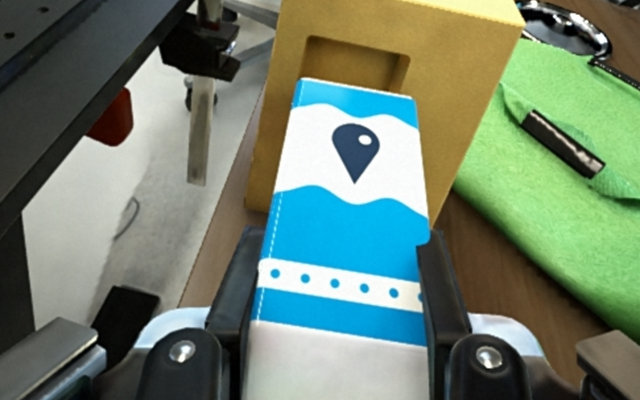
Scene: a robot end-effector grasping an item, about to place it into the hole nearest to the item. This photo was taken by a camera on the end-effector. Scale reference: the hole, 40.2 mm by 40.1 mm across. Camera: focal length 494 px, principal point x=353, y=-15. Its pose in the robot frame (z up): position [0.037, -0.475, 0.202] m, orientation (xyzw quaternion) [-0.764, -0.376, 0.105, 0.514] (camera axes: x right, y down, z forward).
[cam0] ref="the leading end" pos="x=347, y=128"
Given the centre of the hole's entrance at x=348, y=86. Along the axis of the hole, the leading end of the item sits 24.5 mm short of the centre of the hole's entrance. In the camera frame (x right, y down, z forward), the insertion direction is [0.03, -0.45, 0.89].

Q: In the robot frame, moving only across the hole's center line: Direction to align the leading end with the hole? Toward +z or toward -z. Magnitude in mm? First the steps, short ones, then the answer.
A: Move to the right ≈ -0.4 mm, along [0.73, 0.67, 0.17]
Move further from the camera ≈ 1.6 mm, along [0.13, 0.12, -0.99]
z: -0.4 × 0.17 + 1.6 × -0.99 = -1.7 mm
=> -z, 1.7 mm

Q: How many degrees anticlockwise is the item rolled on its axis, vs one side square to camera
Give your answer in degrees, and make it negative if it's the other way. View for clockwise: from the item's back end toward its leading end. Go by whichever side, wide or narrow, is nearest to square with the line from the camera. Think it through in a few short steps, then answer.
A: Across its leading end, its midline runs from x=291, y=119 to x=401, y=137
Square to the camera, that would run from x=291, y=124 to x=402, y=132
So it's rolled about 7° clockwise
=> -7

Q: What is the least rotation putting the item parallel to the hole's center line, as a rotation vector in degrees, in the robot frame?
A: [0, 0, 0]

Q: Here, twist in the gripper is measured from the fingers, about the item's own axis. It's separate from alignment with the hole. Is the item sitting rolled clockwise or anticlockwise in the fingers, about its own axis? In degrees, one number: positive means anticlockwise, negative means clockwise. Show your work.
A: Across its leading end, its midline runs from x=291, y=119 to x=401, y=137
Square in the fingers, that would run from x=291, y=126 to x=403, y=130
So it's rolled about 10° clockwise
=> -10

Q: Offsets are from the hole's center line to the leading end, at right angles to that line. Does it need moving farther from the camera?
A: Yes.

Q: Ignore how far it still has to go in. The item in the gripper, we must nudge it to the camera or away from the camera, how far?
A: Away from the camera, 1.6 mm.

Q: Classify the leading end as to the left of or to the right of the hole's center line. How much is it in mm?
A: right, 0.4 mm

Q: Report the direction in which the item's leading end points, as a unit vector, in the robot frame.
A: [-0.67, 0.74, 0.00]

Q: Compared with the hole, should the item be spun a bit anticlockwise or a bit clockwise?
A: clockwise

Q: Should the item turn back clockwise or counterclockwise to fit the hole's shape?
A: clockwise
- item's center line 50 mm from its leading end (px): x=337, y=267
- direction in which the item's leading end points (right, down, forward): [0.04, -0.45, 0.89]
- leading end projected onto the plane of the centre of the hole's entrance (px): x=350, y=83
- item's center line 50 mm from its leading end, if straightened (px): x=338, y=268
